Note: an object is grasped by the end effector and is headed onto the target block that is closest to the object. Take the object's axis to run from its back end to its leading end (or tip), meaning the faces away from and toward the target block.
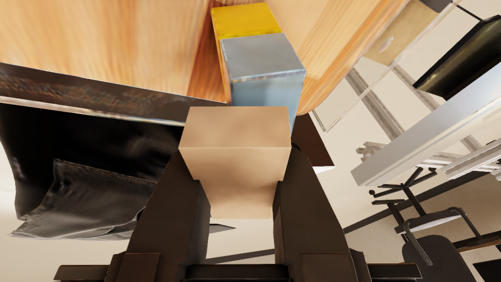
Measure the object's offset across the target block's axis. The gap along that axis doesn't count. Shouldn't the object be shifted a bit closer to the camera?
No
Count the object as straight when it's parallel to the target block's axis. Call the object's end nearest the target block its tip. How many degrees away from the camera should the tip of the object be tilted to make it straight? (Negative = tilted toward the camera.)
-2°
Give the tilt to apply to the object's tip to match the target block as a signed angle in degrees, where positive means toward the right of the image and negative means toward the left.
-12°
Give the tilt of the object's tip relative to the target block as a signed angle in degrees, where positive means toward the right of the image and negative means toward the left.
+12°
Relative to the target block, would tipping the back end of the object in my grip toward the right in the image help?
Yes
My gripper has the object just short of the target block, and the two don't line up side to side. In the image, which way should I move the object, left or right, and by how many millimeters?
Right, 12.9 mm
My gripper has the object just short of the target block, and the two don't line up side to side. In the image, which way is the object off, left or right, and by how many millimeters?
Left, 12.9 mm
